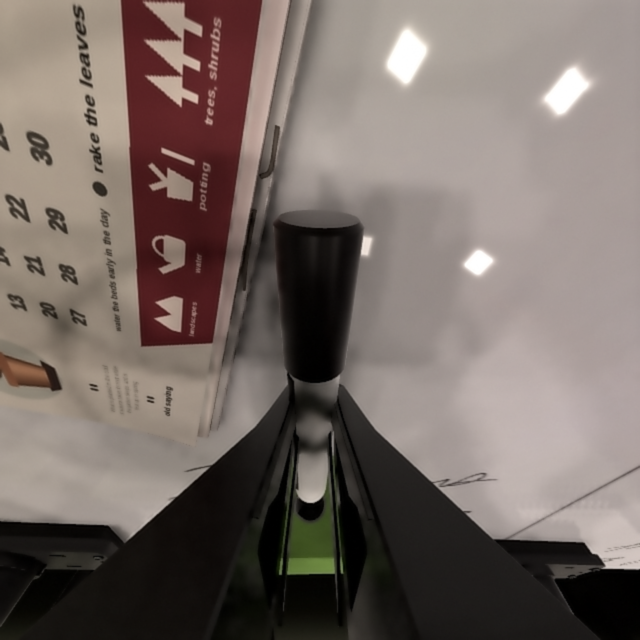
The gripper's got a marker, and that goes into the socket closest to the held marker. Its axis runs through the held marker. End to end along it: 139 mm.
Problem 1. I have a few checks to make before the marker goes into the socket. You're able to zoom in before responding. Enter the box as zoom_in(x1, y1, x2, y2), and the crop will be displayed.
zoom_in(220, 400, 380, 560)
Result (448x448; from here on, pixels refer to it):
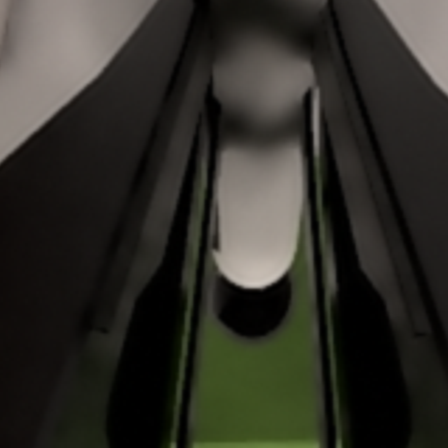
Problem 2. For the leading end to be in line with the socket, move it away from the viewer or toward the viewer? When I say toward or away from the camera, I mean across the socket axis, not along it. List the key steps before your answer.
Leading end at [254, 239], socket at [251, 289]
Gap along the axis ≈ 31.7 mm
Pushed straight in, it lands at [251, 302]
Its miss has a component of 12.8 px toward the viewer
Scale that way ≈ 5.37 px/mm
Offset = 12.8 / 5.37 = 2.4 mm
So: away
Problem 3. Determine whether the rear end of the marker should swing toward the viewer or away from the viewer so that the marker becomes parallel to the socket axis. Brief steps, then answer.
If it were straight, the marker would be seen about 21° from end-on
It's seen about 20° from end-on
Its rear end leans 21 - 20 = 1° toward the viewer, so its leading end points away from the viewer
So: away
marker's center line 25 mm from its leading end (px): [256, 181]
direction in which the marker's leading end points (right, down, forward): [-0.04, 0.82, 0.58]
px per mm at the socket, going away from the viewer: 5.3
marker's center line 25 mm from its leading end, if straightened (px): [257, 176]
